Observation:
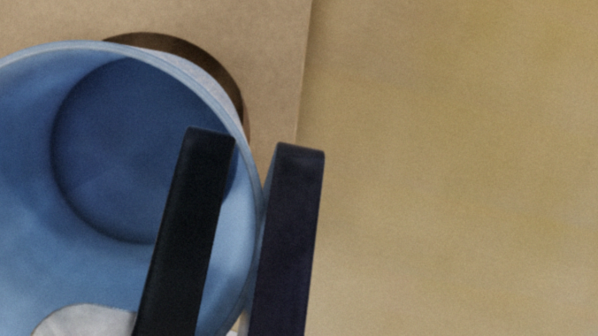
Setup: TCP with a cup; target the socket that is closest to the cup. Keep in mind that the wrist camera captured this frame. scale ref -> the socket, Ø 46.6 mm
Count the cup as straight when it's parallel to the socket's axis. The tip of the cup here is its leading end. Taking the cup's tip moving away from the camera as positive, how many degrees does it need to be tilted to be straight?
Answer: -8°
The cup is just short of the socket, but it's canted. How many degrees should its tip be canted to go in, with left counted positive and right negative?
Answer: +7°
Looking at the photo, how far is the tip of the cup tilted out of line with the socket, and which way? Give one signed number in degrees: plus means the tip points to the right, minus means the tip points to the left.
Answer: 7°
